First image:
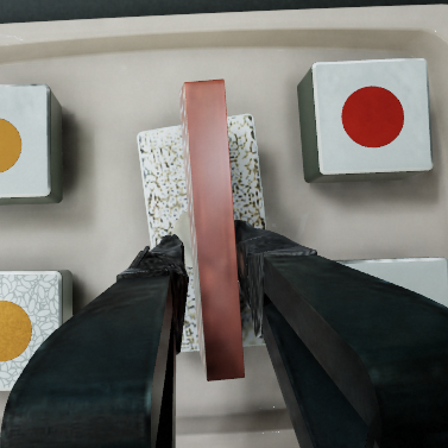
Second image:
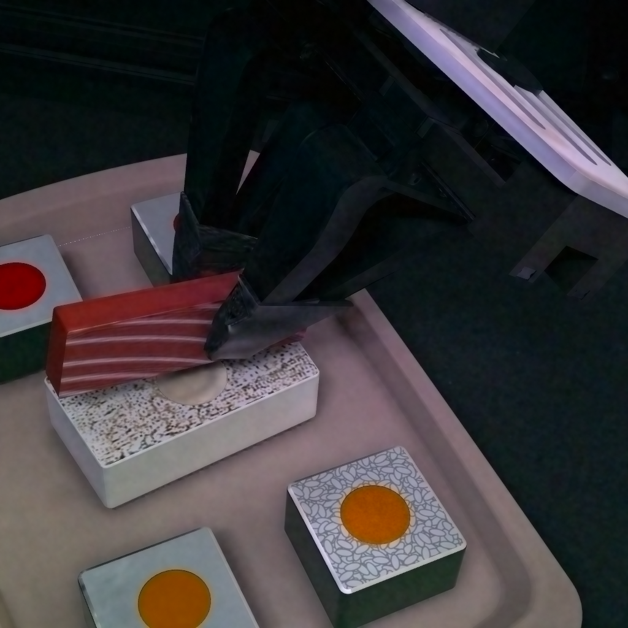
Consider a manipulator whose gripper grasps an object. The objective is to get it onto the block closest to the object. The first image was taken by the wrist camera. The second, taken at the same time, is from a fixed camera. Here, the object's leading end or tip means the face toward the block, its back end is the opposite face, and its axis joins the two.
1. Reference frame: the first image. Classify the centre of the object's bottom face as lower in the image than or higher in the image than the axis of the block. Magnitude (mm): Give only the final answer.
1.9 mm higher
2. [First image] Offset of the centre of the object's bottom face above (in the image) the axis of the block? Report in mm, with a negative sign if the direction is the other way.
1.9
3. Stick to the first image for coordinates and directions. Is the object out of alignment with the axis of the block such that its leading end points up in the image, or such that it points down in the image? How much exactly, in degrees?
11° up
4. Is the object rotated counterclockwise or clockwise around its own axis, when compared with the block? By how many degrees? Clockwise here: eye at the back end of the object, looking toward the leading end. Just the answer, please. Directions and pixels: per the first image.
1° clockwise
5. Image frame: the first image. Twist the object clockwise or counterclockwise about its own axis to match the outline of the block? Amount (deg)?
1° counterclockwise
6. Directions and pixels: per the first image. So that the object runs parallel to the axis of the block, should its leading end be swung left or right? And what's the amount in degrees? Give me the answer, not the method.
1° right
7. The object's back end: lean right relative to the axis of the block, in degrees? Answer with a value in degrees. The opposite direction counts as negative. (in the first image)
1
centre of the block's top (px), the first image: (207, 232)
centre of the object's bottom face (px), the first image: (205, 224)
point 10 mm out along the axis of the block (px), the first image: (210, 231)
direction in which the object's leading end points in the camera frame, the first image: [-0.03, -0.13, 0.99]
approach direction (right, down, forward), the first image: [-0.02, 0.06, 1.00]
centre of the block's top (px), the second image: (185, 375)
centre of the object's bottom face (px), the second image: (180, 357)
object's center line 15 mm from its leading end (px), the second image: (188, 318)
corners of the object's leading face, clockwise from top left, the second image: (45, 374), (287, 320), (303, 342), (58, 399)
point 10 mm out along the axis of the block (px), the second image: (185, 352)
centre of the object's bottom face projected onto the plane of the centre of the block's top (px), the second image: (181, 380)
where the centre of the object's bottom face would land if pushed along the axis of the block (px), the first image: (202, 226)
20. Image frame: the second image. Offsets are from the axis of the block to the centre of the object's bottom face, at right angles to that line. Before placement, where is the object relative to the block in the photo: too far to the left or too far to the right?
It's too far to the left.
